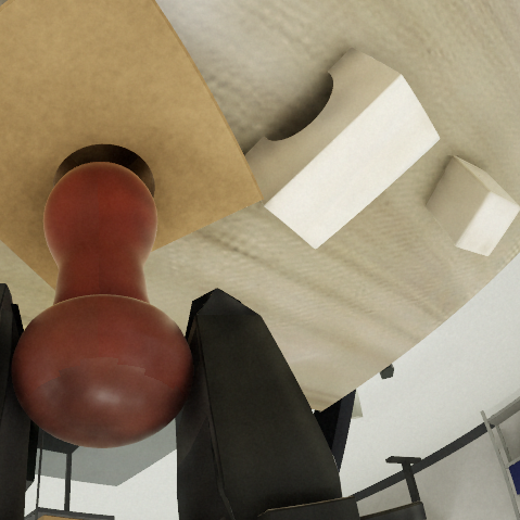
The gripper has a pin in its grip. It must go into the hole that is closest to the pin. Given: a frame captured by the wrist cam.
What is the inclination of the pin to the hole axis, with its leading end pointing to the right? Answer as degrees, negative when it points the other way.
-1
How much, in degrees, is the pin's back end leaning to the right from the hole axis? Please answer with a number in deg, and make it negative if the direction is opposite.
1
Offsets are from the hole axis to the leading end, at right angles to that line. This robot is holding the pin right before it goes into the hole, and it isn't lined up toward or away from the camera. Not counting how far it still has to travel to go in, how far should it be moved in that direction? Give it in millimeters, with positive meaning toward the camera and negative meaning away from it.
-1.7 mm
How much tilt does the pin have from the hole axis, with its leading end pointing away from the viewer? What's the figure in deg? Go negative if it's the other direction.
1
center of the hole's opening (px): (103, 189)
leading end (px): (100, 203)
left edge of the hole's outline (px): (52, 189)
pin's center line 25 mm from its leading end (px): (101, 275)
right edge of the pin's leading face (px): (149, 204)
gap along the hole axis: 9.1 mm
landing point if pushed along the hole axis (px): (100, 184)
